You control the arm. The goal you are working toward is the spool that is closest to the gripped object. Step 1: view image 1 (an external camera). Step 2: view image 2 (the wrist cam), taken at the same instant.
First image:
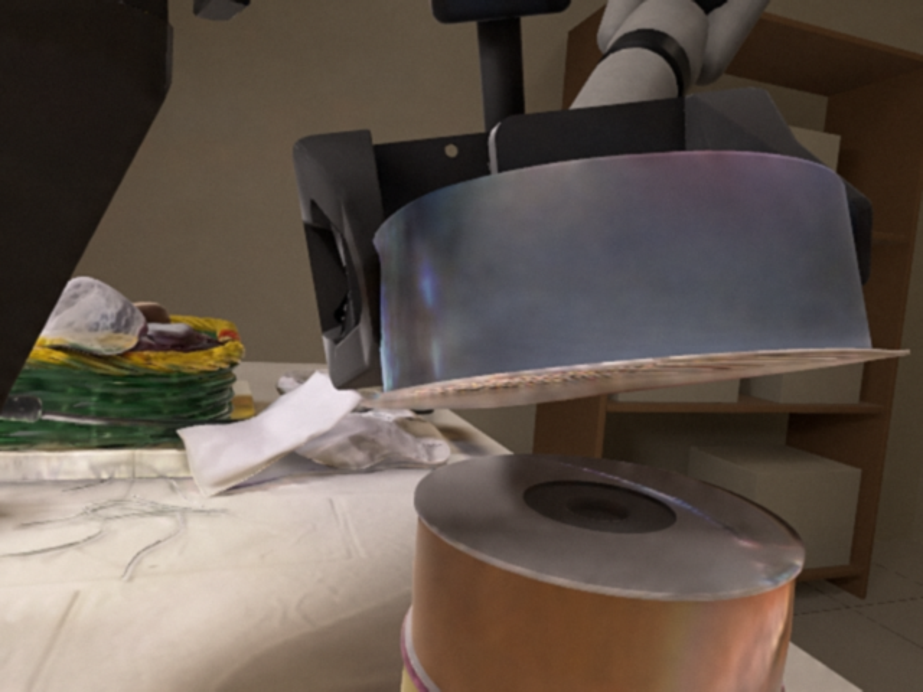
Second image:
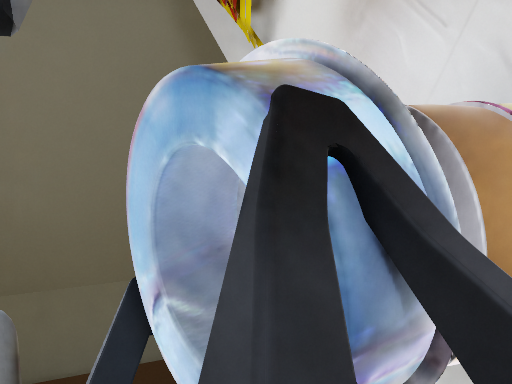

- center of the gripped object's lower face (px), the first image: x=605, y=391
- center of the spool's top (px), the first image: x=597, y=503
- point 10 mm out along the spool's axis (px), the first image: x=602, y=451
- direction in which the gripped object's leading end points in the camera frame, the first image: [0.10, 0.99, -0.12]
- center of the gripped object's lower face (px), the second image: x=303, y=230
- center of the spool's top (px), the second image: x=380, y=237
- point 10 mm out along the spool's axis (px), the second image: x=347, y=241
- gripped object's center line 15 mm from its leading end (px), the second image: x=255, y=245
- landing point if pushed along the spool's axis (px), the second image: x=378, y=223
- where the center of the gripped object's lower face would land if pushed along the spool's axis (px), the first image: x=594, y=510
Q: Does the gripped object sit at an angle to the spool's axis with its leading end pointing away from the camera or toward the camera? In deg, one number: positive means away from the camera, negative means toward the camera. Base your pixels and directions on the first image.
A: -10
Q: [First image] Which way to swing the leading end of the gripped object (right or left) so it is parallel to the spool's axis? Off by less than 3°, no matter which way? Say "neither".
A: left
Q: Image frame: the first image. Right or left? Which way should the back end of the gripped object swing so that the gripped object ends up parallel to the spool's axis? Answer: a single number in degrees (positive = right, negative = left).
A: 12
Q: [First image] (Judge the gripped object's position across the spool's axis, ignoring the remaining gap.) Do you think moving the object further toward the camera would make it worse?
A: Yes
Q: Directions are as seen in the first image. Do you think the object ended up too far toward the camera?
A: Yes
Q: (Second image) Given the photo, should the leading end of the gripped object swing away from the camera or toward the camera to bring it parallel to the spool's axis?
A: toward
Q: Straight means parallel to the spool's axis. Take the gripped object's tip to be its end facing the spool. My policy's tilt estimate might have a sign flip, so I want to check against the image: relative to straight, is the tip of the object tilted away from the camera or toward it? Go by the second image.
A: The tip is tilted away from the camera.
